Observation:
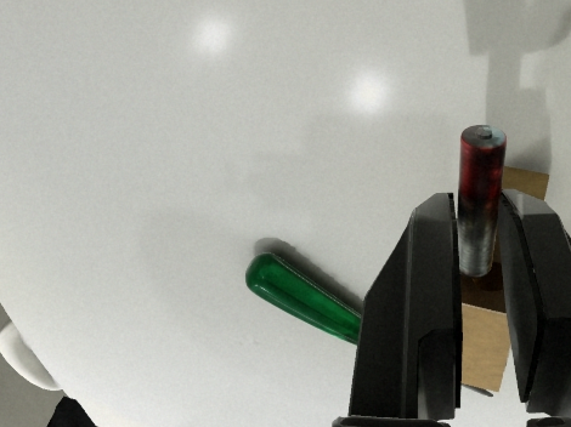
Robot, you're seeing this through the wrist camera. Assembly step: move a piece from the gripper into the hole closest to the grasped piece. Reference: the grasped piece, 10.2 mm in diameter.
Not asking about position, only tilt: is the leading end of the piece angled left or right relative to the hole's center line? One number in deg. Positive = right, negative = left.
-0.7
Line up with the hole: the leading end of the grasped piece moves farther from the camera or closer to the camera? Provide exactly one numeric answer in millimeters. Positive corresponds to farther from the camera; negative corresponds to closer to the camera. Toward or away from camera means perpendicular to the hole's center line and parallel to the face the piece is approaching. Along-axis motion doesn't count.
-2.0
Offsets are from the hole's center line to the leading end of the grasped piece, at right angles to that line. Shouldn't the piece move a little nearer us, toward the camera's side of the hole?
Yes
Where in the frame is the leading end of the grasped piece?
x=473, y=266
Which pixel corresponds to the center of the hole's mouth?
x=491, y=276
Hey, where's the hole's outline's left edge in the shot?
x=472, y=274
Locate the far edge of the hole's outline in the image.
x=492, y=261
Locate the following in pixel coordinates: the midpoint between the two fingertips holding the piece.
x=476, y=202
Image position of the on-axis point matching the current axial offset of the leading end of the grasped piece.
x=491, y=273
